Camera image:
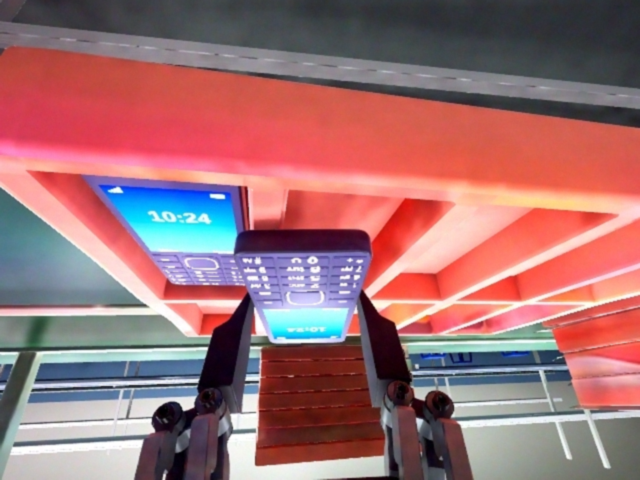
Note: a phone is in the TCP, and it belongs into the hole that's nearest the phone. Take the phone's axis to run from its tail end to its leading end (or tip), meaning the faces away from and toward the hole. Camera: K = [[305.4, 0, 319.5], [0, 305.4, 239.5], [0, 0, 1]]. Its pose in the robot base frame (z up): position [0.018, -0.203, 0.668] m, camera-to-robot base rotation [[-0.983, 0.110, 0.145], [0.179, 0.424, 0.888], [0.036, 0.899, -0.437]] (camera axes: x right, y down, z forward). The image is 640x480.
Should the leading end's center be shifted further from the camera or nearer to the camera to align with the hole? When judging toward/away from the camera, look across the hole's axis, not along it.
Nearer
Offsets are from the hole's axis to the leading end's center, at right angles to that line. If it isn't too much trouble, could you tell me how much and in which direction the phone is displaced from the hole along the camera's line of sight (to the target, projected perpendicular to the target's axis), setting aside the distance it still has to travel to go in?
13.1 mm away from the camera
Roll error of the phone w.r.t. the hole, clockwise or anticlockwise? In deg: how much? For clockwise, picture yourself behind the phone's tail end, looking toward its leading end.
9 deg anticlockwise
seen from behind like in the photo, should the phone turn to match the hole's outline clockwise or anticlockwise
clockwise
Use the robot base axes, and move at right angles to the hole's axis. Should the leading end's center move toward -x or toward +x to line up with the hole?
-x
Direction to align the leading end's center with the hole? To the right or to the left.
Right
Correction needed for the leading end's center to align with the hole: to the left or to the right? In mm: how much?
16.1 mm right
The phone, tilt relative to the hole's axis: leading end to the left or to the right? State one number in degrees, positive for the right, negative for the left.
1
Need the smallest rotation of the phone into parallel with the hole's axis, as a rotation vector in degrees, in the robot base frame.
[-7, 1, 0]
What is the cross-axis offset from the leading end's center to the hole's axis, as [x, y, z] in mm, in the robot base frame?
[-18.1, -10.2, 0.0]
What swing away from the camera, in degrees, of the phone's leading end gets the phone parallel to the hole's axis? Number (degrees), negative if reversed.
-7
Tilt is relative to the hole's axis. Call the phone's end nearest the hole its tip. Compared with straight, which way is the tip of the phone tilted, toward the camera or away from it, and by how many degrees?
Away from the camera, 7°
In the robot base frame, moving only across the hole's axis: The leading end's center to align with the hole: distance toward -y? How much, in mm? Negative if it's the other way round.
10.2
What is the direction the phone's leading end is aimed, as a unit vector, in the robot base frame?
[0.01, 0.12, -0.99]
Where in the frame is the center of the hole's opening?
(333, 266)
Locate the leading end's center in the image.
(306, 290)
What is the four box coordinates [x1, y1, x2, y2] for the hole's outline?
[270, 189, 457, 299]
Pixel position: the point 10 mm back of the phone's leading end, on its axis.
(306, 307)
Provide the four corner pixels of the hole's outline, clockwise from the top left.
(284, 189), (457, 201), (354, 299), (270, 299)
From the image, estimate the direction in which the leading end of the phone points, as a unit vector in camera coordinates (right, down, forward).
[-0.02, -0.84, 0.54]
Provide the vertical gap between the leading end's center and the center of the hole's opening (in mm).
9.4
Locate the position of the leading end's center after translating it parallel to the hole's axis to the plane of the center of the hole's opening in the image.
(305, 275)
